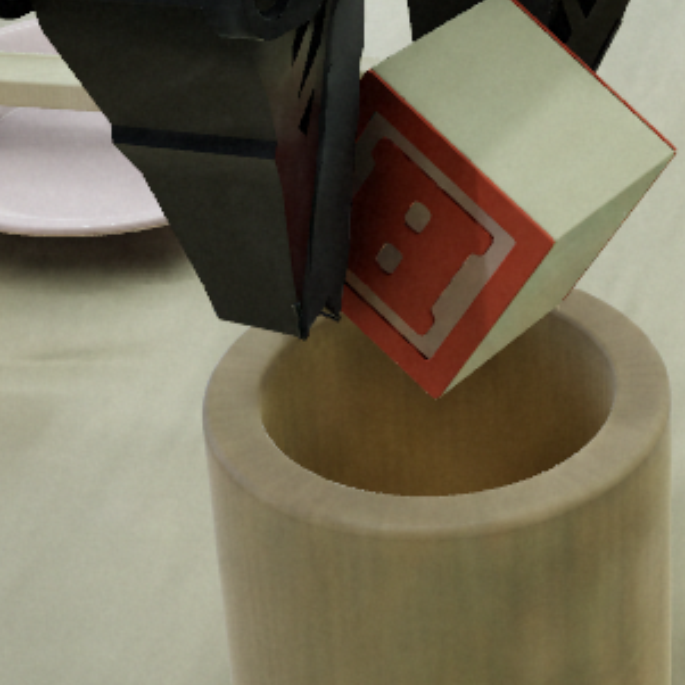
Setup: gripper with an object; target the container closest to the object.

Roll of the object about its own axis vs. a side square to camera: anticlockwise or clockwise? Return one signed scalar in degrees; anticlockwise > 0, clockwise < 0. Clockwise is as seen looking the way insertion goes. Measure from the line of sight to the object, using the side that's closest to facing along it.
-12

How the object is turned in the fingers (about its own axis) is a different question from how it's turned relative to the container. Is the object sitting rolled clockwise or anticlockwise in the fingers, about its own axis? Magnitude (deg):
0°

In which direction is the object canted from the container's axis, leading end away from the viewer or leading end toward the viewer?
Away
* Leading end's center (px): (415, 269)
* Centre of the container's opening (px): (437, 386)
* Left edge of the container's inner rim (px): (256, 397)
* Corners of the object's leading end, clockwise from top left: (258, 234), (396, 146), (562, 302), (435, 401)
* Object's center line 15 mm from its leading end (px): (472, 188)
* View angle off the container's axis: 55°
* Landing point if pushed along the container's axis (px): (421, 382)
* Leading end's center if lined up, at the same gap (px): (430, 273)
